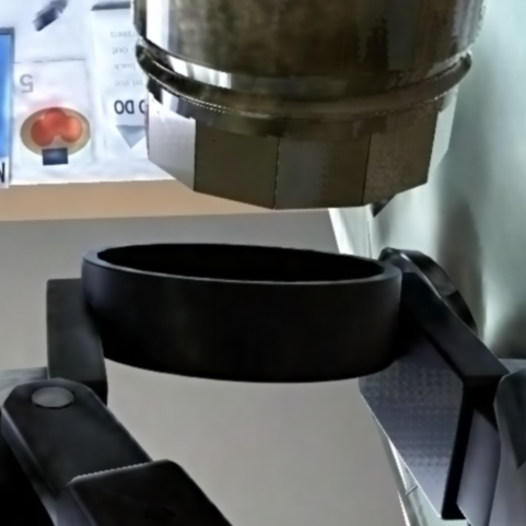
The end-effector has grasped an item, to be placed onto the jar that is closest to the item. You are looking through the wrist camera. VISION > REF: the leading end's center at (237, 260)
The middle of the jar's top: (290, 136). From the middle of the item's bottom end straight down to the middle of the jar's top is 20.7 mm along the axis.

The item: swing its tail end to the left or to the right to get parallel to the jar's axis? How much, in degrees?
0°

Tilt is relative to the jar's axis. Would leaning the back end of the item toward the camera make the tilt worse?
Yes

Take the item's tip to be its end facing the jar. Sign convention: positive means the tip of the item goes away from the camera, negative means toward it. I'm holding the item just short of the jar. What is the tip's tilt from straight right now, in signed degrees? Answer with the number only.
25
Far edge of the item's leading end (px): (242, 243)
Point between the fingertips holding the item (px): (223, 326)
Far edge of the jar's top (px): (291, 78)
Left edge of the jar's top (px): (143, 131)
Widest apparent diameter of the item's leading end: 319 px
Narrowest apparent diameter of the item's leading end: 39 px
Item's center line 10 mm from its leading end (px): (234, 324)
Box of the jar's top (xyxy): [143, 79, 443, 209]
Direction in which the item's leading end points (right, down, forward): [0.03, -0.99, -0.15]
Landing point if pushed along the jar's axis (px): (244, 137)
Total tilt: 25°
